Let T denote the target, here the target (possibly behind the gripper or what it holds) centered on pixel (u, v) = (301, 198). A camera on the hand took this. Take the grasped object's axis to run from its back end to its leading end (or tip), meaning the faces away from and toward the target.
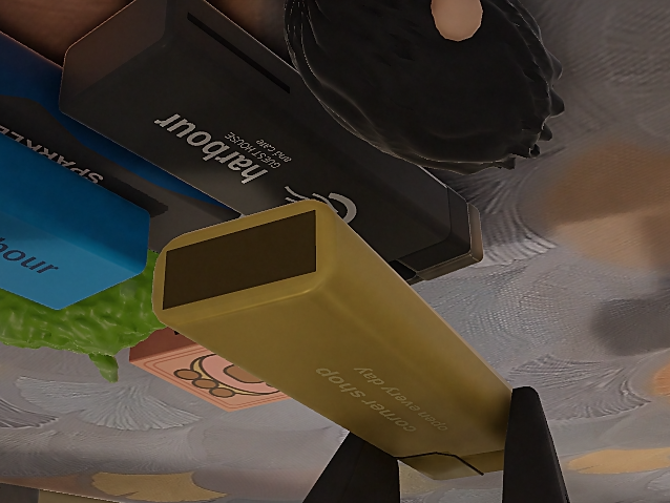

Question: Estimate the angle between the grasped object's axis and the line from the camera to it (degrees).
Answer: 67 deg
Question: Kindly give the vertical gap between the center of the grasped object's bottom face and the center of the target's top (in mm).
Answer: 28.0 mm
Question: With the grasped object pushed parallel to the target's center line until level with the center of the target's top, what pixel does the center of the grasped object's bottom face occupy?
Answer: x=379, y=176
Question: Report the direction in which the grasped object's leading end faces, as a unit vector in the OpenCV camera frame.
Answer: [-0.03, -0.90, 0.42]
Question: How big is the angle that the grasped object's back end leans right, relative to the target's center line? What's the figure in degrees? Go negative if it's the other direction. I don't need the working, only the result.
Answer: 0
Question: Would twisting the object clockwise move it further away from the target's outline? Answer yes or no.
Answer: Yes
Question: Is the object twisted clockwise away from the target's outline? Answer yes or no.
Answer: Yes
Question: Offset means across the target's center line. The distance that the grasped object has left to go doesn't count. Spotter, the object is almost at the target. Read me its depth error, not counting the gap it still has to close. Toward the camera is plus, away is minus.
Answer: +6.0 mm
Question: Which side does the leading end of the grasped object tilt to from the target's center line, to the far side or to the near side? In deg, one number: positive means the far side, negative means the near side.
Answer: -1
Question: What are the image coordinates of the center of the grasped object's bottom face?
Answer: x=387, y=336
